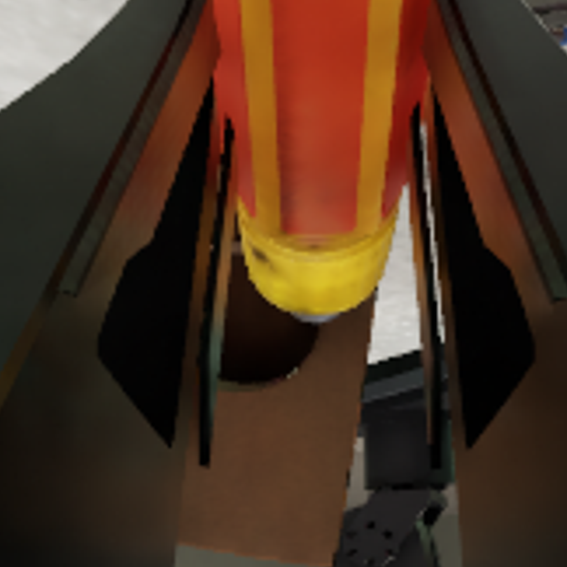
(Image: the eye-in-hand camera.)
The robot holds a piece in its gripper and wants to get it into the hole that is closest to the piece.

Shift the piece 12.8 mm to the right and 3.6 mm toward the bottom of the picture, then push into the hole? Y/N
No. That move goes the wrong way. Swing the piece's back end 25° toward the bottom of the picture, pivoting on its leading end. Shift the piece 12.8 mm to the left and 3.6 mm toward the bottom of the picture. Then guide it straight in.
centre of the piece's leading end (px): [316, 298]
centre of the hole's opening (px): [235, 317]
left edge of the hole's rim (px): [151, 311]
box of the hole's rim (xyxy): [152, 241, 319, 392]
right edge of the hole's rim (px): [321, 318]

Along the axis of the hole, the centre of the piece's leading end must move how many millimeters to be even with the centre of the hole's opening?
Unclear from nearly end-on: probably 0 to 13 mm. A look from the side would settle it.
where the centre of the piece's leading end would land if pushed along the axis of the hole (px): [316, 298]
